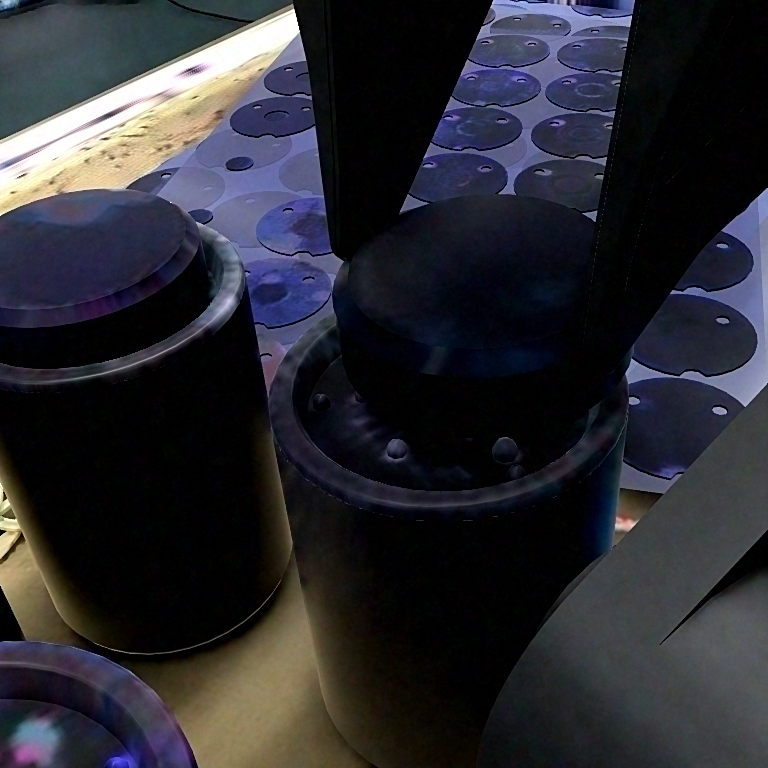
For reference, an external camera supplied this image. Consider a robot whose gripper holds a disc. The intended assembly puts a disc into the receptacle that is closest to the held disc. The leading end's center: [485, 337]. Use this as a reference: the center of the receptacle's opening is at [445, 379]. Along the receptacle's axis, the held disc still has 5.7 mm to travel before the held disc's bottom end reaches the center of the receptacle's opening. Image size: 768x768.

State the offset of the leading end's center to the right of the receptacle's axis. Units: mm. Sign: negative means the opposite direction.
+8.2
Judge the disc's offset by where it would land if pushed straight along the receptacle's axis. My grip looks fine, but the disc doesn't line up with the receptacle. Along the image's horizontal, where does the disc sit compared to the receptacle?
To the right of it.
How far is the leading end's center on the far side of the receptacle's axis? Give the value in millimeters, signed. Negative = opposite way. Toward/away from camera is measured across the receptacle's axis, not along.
+6.2
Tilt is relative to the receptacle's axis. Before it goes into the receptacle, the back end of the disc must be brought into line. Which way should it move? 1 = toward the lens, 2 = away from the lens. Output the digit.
2
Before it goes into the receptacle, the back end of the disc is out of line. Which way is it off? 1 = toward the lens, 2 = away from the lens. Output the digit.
1
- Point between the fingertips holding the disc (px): [464, 310]
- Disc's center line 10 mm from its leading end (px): [483, 297]
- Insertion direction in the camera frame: [0.07, 0.78, 0.63]
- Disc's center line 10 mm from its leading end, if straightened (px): [485, 295]
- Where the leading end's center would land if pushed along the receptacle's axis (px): [485, 359]
